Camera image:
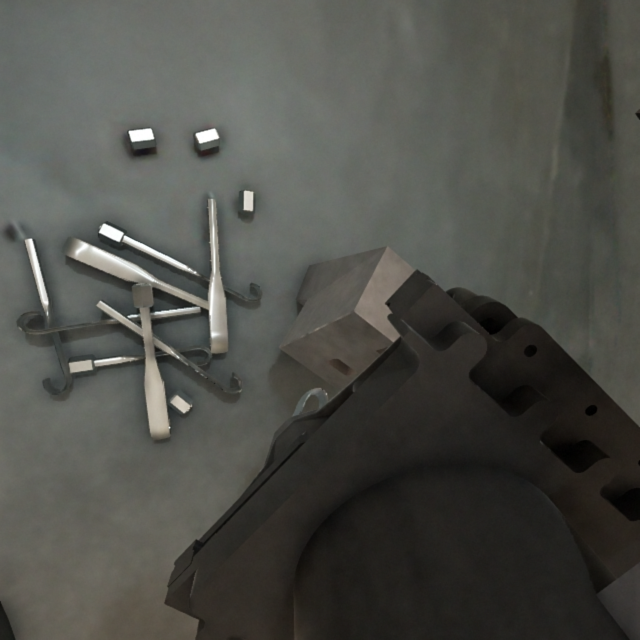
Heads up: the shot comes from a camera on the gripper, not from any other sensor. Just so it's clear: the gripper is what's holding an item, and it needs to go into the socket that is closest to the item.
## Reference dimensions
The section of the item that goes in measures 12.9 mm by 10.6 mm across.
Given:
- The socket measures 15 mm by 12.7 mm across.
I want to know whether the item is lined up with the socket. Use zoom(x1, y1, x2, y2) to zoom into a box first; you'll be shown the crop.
zoom(270, 330, 370, 430)
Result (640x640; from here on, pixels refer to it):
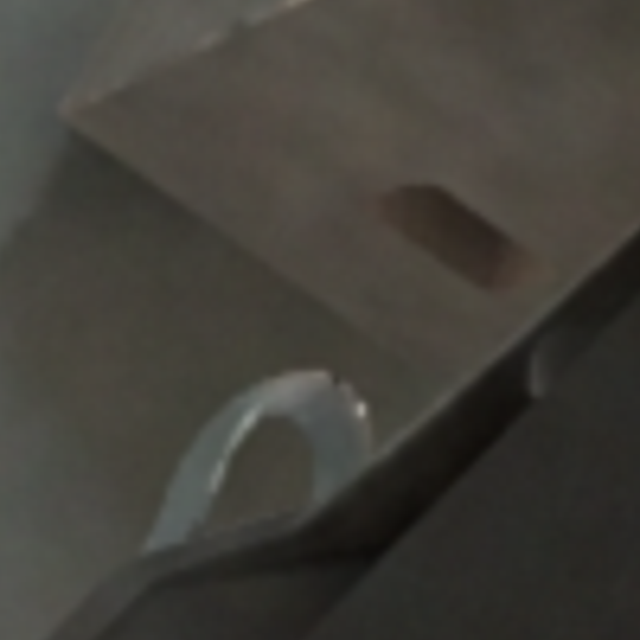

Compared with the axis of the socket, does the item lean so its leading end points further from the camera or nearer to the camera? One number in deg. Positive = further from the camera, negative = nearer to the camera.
+3

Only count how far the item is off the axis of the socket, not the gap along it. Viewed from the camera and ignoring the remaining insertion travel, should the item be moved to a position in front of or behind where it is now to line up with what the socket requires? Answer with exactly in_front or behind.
behind

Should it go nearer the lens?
No

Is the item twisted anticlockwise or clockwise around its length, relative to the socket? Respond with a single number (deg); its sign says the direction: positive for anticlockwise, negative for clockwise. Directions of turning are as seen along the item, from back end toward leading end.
+9

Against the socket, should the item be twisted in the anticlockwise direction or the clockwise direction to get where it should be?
clockwise

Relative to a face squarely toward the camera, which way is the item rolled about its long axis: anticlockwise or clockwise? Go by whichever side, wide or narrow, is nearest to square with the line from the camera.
Clockwise

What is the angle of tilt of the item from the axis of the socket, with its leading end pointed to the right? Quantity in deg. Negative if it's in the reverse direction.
0

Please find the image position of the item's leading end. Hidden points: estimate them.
(320, 389)

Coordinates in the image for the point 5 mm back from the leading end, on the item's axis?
(294, 443)

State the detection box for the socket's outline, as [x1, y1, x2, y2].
[356, 177, 565, 295]

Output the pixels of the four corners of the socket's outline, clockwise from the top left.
(356, 201), (428, 177), (565, 277), (487, 295)

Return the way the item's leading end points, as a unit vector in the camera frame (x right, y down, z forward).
[0.43, -0.75, 0.50]

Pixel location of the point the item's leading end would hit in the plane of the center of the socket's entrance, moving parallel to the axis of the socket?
(420, 193)

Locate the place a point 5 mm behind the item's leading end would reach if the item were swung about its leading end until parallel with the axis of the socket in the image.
(293, 444)
